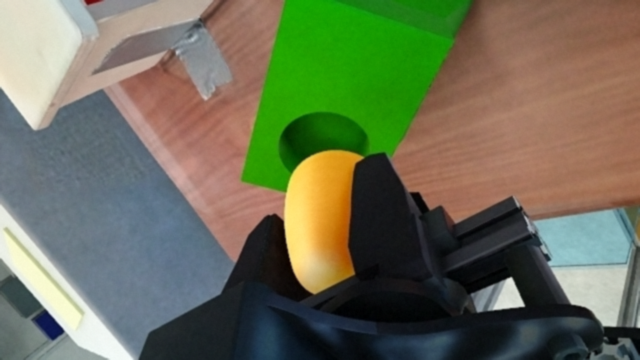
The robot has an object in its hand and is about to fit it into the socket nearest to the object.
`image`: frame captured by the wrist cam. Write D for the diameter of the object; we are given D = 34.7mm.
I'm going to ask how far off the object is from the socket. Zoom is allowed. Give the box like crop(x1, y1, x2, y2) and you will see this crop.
crop(140, 0, 500, 360)
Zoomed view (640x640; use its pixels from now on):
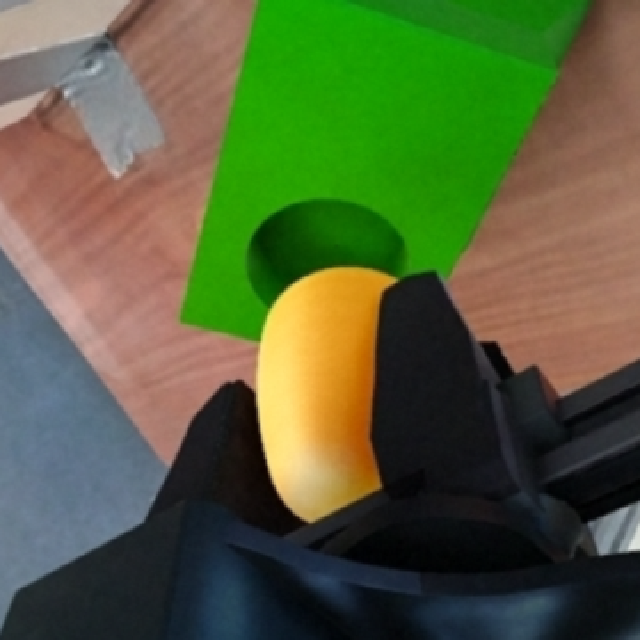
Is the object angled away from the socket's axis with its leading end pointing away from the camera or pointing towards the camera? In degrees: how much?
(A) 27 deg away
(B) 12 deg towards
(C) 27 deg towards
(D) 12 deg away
D
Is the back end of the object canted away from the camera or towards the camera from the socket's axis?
Towards
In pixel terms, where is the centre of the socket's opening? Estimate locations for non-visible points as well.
[327, 268]
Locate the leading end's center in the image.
[353, 346]
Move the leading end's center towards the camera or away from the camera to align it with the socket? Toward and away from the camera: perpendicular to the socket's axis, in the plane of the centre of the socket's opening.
Away
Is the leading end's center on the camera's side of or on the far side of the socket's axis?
Camera's side
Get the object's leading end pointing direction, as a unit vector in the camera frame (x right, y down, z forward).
[0.12, -0.48, 0.87]
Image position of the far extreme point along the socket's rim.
[326, 329]
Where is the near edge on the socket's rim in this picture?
[329, 198]
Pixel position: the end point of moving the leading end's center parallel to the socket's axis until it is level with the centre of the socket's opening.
[354, 259]
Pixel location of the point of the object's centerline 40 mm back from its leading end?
[330, 486]
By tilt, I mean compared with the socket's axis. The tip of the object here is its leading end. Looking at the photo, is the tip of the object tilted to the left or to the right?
To the right.
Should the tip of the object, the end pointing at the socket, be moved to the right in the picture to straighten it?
No
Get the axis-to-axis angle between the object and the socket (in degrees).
13 deg
